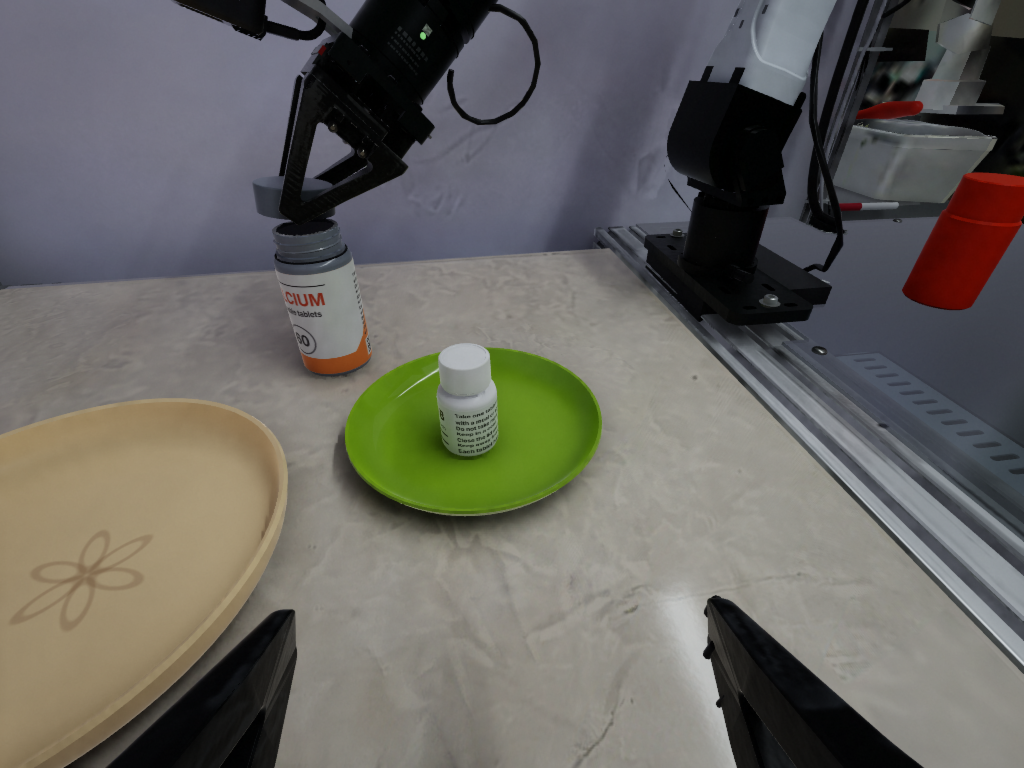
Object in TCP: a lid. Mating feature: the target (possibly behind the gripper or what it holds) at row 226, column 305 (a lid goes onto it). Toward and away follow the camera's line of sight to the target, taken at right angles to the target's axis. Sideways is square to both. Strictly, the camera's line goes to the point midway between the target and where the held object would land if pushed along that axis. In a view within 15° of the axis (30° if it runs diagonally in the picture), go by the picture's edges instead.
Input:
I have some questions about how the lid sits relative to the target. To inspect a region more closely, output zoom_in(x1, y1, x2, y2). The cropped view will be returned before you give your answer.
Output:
zoom_in(260, 140, 380, 260)
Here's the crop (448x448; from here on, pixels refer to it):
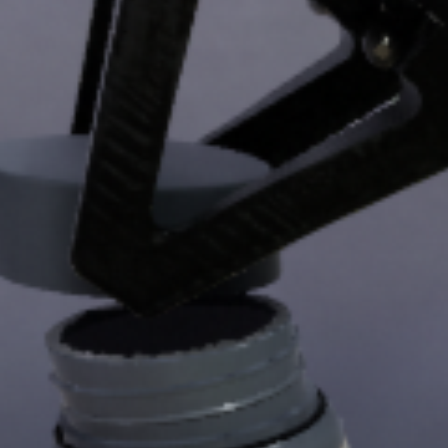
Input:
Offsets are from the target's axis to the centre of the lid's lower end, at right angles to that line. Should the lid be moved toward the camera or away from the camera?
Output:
toward the camera
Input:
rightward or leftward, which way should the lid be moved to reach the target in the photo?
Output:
rightward
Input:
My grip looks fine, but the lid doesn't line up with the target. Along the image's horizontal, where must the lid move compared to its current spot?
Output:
To the right of it.
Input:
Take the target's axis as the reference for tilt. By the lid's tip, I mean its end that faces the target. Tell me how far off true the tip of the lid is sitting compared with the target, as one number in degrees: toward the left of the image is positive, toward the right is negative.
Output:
8°
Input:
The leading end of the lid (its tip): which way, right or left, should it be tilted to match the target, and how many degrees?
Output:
Right, 8°
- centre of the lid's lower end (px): x=138, y=266
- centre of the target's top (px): x=169, y=322
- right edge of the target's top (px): x=290, y=307
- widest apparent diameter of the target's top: 246 px
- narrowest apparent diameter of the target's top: 65 px
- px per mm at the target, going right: 6.1
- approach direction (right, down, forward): [0.01, 0.82, 0.57]
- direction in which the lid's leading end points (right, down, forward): [-0.11, 0.85, 0.52]
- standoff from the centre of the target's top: 5 mm
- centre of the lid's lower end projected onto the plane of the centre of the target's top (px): x=146, y=296
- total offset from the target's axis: 19 mm
